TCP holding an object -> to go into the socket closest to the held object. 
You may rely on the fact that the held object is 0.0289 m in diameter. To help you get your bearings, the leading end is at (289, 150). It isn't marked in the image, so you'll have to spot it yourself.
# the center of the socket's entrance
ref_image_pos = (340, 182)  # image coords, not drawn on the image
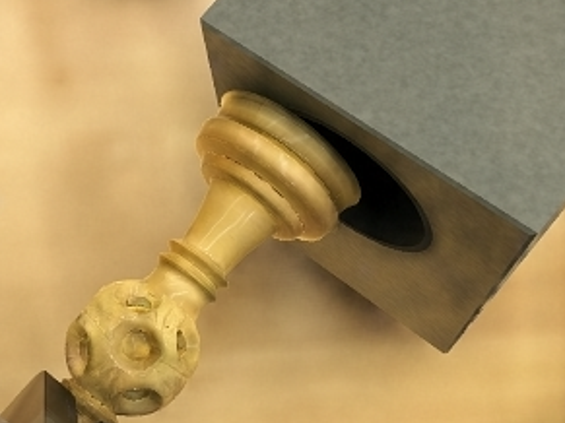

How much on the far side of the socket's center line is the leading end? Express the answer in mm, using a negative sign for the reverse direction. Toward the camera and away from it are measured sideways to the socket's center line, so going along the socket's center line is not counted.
1

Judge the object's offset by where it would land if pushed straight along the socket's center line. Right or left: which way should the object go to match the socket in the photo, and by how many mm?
Right, 10 mm

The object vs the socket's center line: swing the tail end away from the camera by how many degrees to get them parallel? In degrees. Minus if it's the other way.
1

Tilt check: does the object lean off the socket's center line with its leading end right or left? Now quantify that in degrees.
left, 1°

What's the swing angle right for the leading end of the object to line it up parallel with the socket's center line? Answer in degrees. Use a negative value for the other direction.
1
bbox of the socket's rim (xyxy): [263, 113, 424, 246]
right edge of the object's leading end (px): (357, 203)
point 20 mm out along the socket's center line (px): (264, 272)
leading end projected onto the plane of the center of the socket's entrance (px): (292, 146)
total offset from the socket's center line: 10 mm
